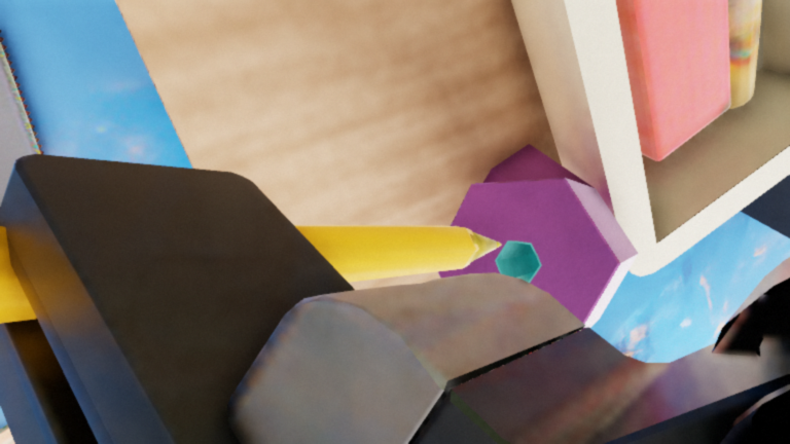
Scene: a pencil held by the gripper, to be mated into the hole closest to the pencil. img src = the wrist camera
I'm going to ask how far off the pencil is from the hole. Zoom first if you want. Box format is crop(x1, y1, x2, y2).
crop(380, 140, 600, 360)
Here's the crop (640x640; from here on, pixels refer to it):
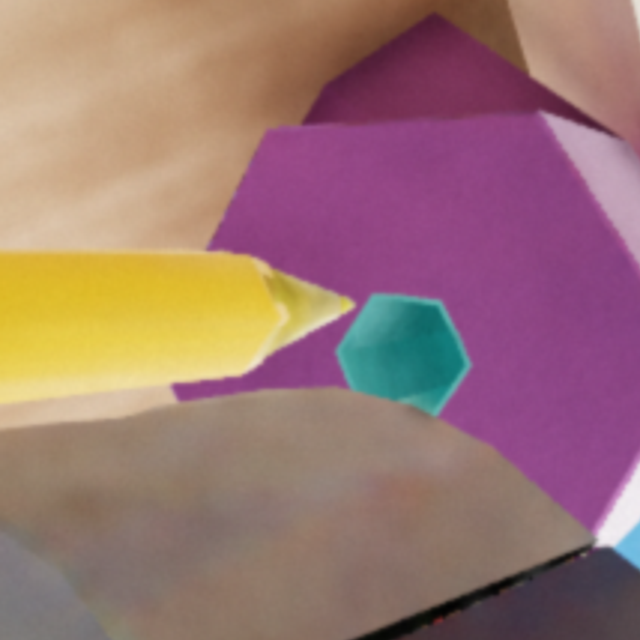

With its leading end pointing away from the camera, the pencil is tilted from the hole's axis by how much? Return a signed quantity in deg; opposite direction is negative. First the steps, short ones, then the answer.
Leading end at (352, 304)
30 mm back along its center line: (113, 317)
If it were straight, that would be at (184, 322)
The difference has a component of 72.1 px away from the camera
At about 16.32 px/mm, that's 72.1 / 16.32 = 4.4 mm
Its rear end leans asin(4.4 / 30) = 8° that way, so its leading end points toward the camera
Final answer: -8

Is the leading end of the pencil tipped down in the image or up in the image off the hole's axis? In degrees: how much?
down, 2°

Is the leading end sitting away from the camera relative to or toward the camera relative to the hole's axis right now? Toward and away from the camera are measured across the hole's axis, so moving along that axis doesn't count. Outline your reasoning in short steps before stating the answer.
Leading end at (352, 304), hole at (402, 358)
Gap along the axis ≈ 19.9 mm
Pushed straight in, it lands at (426, 296)
Its miss has a component of 35.9 px toward the camera
Scale that way ≈ 11.9 px/mm
Offset = 35.9 / 11.9 = 3.0 mm
Final answer: toward

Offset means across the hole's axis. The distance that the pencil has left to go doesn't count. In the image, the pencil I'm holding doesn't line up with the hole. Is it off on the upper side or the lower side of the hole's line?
upper

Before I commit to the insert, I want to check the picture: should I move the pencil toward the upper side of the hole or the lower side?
Move it toward the lower side in the picture.
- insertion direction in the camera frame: [0.48, 0.00, 0.88]
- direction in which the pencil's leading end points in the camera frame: [0.60, 0.01, 0.80]
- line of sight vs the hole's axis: 16°
